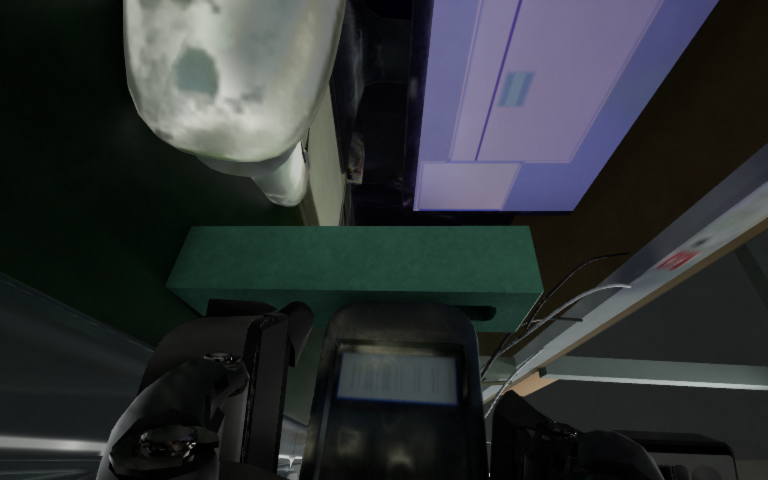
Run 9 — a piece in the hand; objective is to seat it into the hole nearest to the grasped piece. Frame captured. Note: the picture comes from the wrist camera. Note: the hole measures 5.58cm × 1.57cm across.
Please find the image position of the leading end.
(401, 304)

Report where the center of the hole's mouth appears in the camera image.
(422, 312)

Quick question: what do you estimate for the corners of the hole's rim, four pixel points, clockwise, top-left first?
(350, 303), (499, 306), (491, 321), (355, 319)

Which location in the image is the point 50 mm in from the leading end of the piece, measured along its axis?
(393, 462)

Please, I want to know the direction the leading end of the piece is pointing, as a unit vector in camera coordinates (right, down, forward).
[0.07, -0.81, 0.58]

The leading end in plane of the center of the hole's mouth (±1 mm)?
Yes

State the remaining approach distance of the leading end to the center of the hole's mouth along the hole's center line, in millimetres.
0.8 mm

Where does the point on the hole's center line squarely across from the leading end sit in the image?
(422, 314)

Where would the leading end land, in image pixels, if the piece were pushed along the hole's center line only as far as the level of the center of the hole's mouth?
(401, 302)

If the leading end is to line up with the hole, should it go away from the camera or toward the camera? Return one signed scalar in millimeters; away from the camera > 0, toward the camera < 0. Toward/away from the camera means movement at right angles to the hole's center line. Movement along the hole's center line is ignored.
+9.2

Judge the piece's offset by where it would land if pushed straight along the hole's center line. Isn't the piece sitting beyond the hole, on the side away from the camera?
No

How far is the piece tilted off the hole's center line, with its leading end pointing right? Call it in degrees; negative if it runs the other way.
+1

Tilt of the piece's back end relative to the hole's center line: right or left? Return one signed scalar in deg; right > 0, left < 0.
-1

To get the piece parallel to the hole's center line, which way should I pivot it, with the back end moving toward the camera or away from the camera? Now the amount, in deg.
Away, 1 deg

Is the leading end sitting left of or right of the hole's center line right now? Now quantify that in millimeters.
Left, 8.3 mm

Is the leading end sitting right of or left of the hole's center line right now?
Left
